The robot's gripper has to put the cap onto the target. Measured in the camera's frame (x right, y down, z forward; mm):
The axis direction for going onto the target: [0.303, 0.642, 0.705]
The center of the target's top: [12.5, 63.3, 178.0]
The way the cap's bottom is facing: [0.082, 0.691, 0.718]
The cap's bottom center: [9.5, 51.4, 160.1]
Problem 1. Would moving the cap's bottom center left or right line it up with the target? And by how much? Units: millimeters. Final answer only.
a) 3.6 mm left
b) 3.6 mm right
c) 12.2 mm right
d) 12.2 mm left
a
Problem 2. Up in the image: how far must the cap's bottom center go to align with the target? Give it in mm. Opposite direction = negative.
+3.3
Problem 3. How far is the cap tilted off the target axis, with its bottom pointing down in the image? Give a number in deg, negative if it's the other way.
+2
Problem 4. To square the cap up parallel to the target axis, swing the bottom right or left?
right
